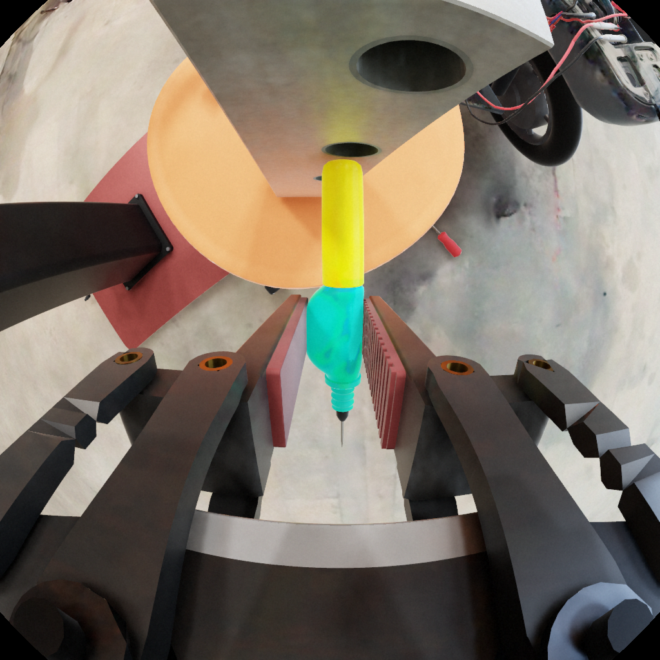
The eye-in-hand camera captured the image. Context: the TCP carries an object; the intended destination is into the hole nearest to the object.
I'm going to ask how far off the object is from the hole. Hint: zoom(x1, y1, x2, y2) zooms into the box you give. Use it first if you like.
zoom(220, 120, 420, 320)
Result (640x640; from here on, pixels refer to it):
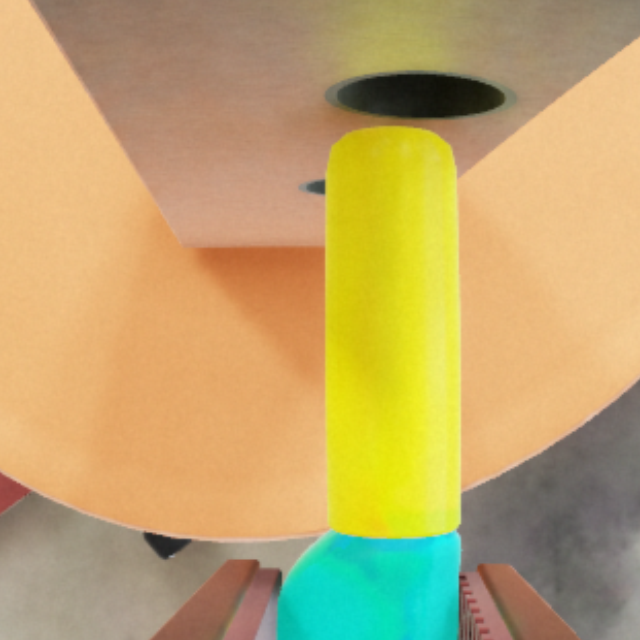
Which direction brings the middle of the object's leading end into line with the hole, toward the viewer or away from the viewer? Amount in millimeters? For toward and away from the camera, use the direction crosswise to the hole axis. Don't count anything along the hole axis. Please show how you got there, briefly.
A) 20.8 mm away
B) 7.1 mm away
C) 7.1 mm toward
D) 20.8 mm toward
Leading end at (390, 131), hole at (420, 97)
Gap along the axis ≈ 2.5 mm
Pushed straight in, it lands at (390, 112)
Its miss has a component of 15.2 px away from the viewer
Scale that way ≈ 2.15 px/mm
Offset = 15.2 / 2.15 = 7.1 mm
Answer: C
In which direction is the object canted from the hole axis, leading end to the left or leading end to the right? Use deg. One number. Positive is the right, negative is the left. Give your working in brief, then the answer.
Leading end at (390, 131)
50 mm back along its center line: (393, 532)
If it were straight, that would be at (386, 533)
The difference has a component of 7.3 px to the right
At about 8.02 px/mm, that's 7.3 / 8.02 = 0.9 mm
Its tail end leans asin(0.9 / 50) = 1° that way, so its leading end points to the left
Answer: -1
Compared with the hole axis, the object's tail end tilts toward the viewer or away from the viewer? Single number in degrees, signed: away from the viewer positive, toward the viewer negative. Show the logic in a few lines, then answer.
If it were straight, the object would be seen about 76° from end-on
It's seen about 77° from end-on
Its tail end leans 77 - 76 = 1° away from the viewer, so its leading end points toward the viewer
Answer: 1
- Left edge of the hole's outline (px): (335, 97)
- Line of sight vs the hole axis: 74 deg
